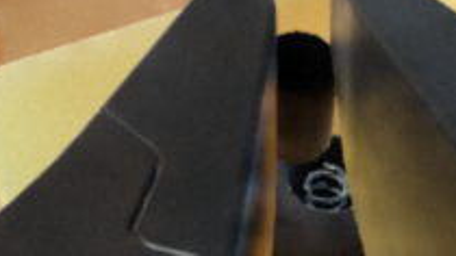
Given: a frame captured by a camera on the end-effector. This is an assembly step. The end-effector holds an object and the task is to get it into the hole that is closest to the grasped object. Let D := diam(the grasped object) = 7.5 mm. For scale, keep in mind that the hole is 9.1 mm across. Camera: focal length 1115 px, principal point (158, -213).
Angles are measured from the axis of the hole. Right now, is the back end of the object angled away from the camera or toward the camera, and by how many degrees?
Toward the camera, 9 degrees

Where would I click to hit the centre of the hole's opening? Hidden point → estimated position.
(328, 173)

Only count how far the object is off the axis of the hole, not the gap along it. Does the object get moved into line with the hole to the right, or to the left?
right

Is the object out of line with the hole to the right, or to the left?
left

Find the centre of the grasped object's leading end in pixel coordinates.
(294, 133)

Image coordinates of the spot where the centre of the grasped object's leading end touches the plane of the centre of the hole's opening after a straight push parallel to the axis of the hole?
(292, 183)

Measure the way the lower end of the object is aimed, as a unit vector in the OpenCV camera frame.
[0.04, 0.76, 0.65]

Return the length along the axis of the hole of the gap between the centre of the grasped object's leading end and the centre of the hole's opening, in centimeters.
0.79 cm

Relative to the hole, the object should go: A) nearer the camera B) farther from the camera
B

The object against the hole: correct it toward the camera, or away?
away
